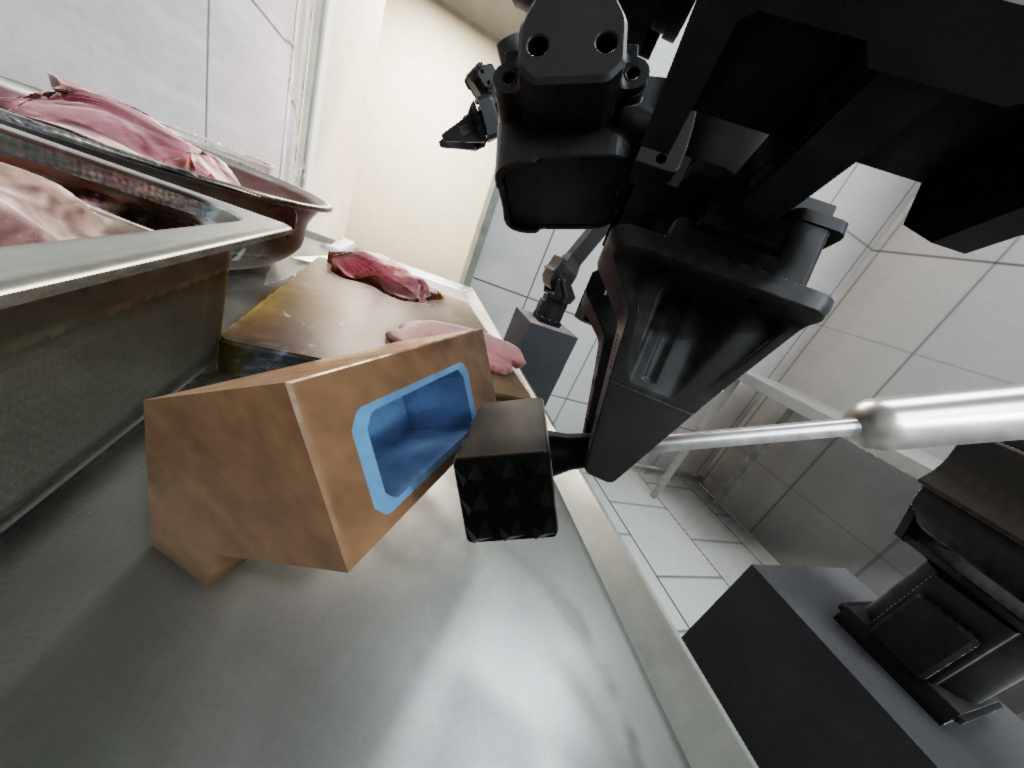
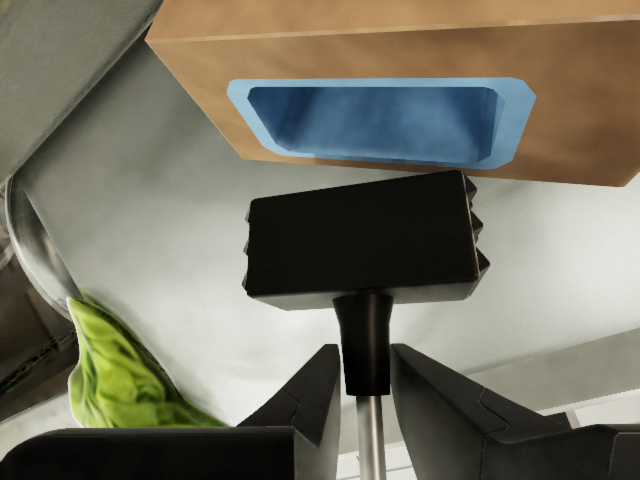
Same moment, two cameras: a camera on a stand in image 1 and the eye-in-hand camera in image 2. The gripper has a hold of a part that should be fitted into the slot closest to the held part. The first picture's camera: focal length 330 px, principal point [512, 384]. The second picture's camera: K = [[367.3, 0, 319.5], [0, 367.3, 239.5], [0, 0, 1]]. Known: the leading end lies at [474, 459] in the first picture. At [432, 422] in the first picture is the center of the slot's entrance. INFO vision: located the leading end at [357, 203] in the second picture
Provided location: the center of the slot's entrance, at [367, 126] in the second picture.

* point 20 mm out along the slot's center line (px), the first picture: [476, 420]
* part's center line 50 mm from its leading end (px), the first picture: [601, 448]
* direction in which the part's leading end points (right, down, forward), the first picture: [-0.99, 0.11, 0.08]
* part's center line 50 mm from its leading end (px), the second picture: [367, 374]
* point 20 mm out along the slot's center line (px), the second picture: [352, 189]
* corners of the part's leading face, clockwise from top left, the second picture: [246, 197], [465, 165], [457, 209], [282, 230]
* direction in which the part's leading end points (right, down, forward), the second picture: [-0.02, -0.95, 0.32]
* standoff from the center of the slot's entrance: 16.8 mm
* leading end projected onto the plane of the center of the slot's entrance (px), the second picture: [367, 157]
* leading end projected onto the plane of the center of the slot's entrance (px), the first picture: [438, 460]
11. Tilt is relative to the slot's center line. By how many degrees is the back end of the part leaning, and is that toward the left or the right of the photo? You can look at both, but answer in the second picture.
15°, toward the right.
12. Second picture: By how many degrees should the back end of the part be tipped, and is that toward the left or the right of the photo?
15°, toward the left.
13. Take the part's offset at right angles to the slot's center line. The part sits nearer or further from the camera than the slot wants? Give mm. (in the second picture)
Further, 15.9 mm.
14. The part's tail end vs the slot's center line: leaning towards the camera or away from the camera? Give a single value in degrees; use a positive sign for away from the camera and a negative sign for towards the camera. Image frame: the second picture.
-1
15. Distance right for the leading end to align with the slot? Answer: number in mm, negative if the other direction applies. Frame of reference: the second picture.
-2.3
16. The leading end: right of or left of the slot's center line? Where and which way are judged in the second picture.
right
